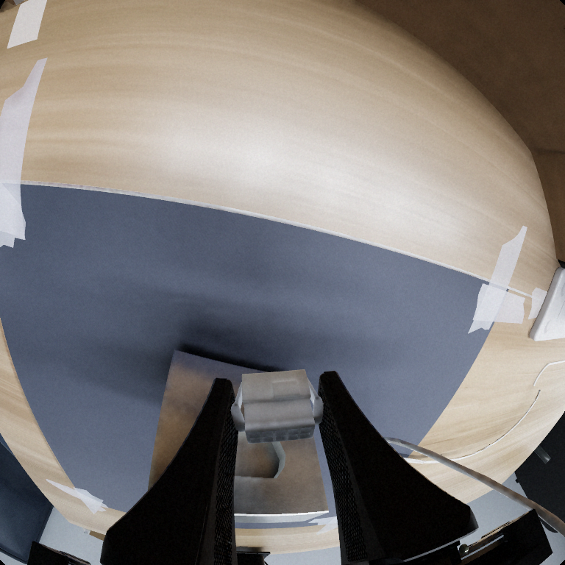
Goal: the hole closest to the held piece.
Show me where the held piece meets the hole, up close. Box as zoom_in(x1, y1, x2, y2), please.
zoom_in(160, 330, 350, 520)
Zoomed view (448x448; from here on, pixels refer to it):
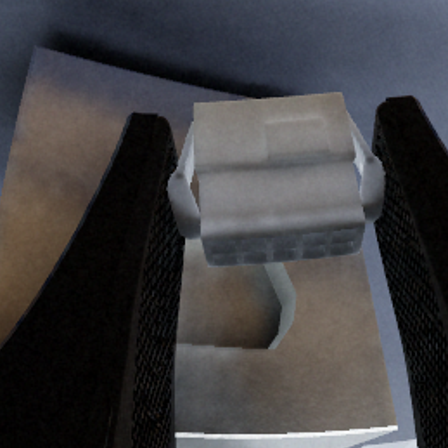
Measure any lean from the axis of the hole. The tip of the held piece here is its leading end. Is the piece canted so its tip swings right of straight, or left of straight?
Right
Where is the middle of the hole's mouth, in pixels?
x=207, y=278
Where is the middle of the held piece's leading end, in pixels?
x=276, y=199
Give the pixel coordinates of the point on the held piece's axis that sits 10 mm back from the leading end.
x=275, y=165
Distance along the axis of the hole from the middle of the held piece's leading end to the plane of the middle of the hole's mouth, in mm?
34.4 mm
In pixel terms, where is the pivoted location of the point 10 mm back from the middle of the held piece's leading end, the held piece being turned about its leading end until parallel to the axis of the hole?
x=303, y=167
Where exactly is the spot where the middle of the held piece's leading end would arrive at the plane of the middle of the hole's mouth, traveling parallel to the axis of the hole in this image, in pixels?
x=207, y=278
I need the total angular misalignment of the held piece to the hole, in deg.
24°
